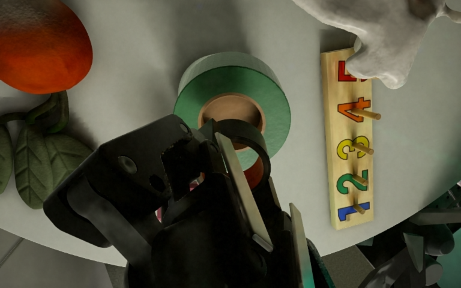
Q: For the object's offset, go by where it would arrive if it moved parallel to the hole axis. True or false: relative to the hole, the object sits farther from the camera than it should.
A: True
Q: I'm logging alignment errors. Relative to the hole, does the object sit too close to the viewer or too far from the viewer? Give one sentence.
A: It sits too far from the viewer.
